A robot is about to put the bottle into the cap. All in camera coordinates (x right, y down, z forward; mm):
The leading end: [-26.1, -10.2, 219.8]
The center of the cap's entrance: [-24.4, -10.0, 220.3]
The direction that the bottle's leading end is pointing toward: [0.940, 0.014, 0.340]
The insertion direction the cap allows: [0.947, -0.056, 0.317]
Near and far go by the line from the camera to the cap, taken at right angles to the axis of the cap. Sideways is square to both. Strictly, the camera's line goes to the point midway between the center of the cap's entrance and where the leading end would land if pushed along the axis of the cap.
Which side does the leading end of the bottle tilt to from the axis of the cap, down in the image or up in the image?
Down
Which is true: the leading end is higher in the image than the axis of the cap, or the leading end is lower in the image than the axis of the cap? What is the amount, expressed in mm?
0.3 mm higher
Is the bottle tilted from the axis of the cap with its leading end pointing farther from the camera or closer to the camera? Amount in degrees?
1 degree farther
